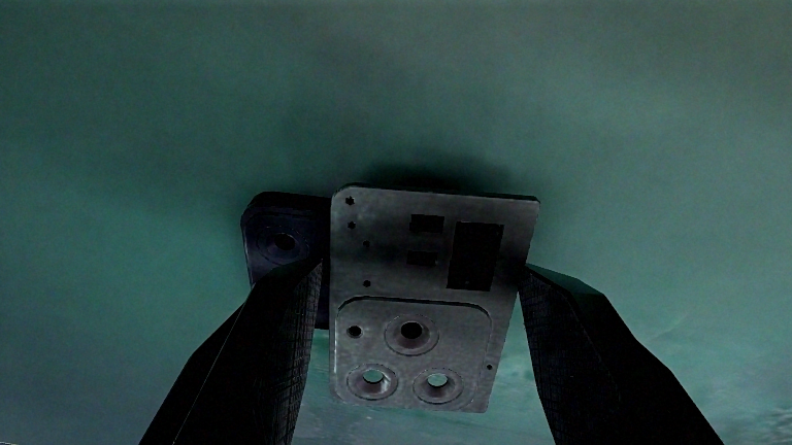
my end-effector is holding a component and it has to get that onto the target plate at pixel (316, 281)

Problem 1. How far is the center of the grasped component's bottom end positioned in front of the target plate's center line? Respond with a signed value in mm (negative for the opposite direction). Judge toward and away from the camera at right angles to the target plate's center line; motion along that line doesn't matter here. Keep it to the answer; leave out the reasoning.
5.8

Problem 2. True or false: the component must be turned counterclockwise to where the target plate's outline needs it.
False

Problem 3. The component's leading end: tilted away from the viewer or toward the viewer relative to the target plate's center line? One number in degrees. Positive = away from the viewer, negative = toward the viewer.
10.1

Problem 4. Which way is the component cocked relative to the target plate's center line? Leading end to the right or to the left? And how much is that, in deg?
1.2° left
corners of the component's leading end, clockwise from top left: [331, 180], [539, 196], [484, 407], [329, 398]
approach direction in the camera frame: [0.05, -0.59, 0.81]
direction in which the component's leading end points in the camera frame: [0.01, -0.44, 0.90]
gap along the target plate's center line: 11.1 mm
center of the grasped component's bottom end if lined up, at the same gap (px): [308, 309]
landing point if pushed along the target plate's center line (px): [420, 283]
